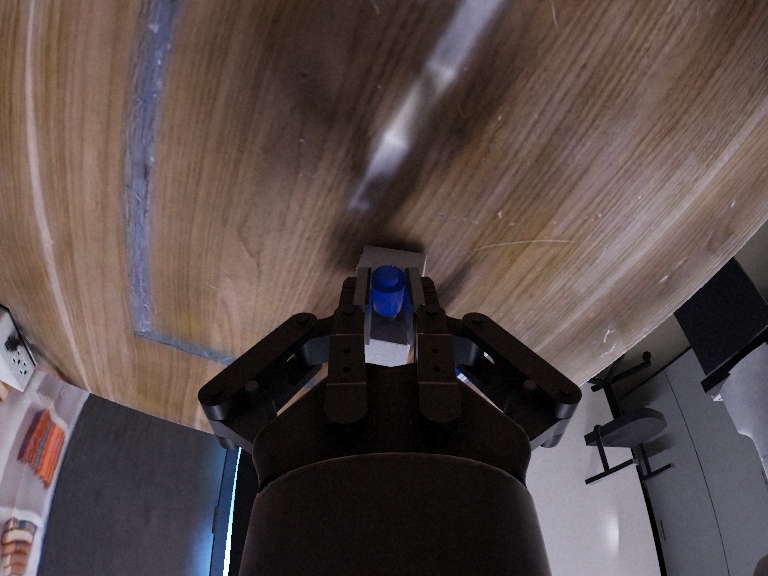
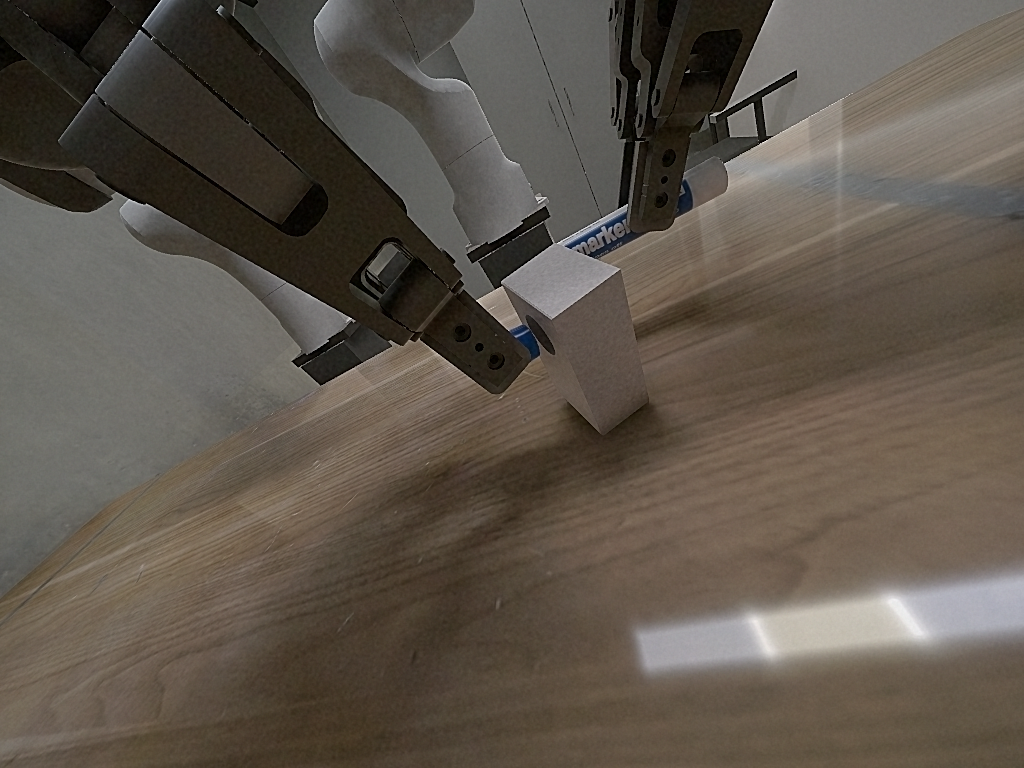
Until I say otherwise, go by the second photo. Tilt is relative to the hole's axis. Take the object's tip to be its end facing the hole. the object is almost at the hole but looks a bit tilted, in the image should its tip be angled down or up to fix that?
its tip should be angled up.
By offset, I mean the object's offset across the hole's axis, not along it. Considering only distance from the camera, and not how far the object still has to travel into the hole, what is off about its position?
It is too far from the camera
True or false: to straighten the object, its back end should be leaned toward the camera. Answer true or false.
false
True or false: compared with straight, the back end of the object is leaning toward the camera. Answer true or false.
true
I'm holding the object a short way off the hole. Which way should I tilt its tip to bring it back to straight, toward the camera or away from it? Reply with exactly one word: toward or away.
toward
